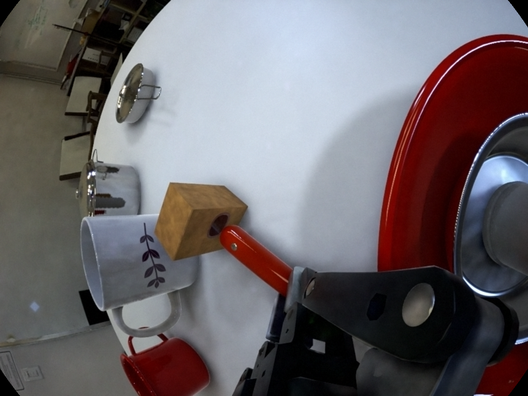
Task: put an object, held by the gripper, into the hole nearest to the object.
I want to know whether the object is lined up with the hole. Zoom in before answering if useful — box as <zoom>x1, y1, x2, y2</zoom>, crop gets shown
<zoom>170, 170, 290, 290</zoom>
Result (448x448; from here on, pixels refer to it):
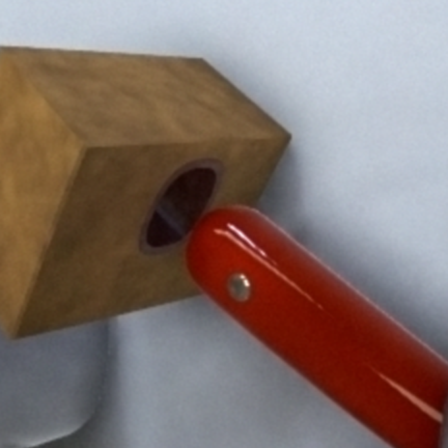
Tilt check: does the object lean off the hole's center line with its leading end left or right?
Left
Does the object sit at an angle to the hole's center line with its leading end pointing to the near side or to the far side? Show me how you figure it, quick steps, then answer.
Leading end at (202, 228)
30 mm back along its center line: (319, 325)
If it were straight, that would be at (313, 338)
The difference has a component of 3.6 px to the near side
At about 1.86 px/mm, that's 3.6 / 1.86 = 1.9 mm
Its tail end leans asin(1.9 / 30) = 4° that way, so its leading end points to the far side
=> Far side
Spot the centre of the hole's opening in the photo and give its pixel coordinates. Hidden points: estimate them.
(181, 208)
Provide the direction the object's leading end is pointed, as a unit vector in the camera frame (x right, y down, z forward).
[-0.74, -0.47, 0.49]
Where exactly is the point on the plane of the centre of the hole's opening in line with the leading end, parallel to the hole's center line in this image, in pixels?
(182, 207)
